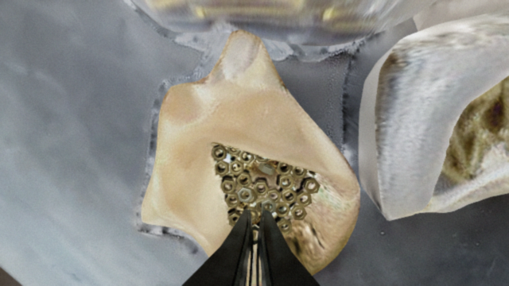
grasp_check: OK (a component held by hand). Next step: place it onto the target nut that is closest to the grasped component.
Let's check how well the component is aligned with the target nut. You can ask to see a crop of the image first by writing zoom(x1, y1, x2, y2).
zoom(200, 180, 300, 280)
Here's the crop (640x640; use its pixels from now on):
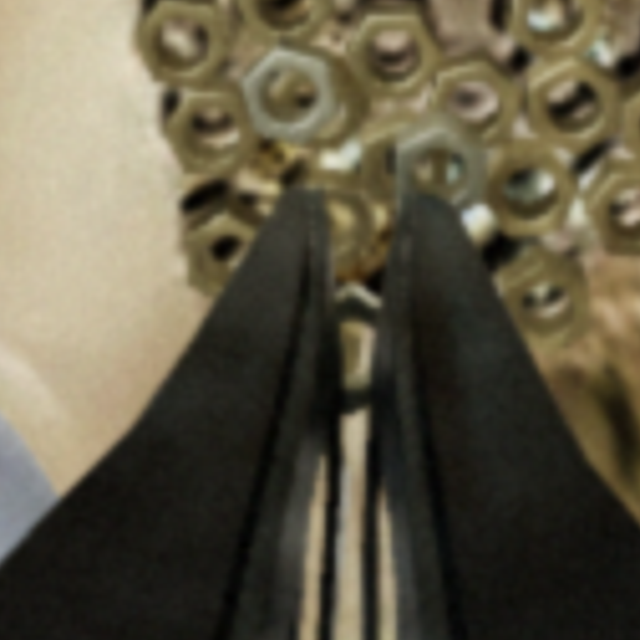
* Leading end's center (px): (352, 341)
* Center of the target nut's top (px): (327, 227)
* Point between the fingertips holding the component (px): (353, 263)
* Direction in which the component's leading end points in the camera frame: [0.01, 0.19, 0.98]
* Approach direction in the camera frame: [0.05, -0.11, 0.99]
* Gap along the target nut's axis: 11.2 mm
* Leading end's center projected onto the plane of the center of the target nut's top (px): (357, 269)

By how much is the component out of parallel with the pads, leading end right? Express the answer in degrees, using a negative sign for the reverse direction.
0

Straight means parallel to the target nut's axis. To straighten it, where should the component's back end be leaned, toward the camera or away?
It should be leaned away from the camera.

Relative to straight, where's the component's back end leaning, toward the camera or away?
It's leaning toward the camera.

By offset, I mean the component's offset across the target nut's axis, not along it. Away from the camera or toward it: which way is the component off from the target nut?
away

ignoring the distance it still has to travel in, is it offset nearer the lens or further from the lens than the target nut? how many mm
further from the lens, 3.6 mm
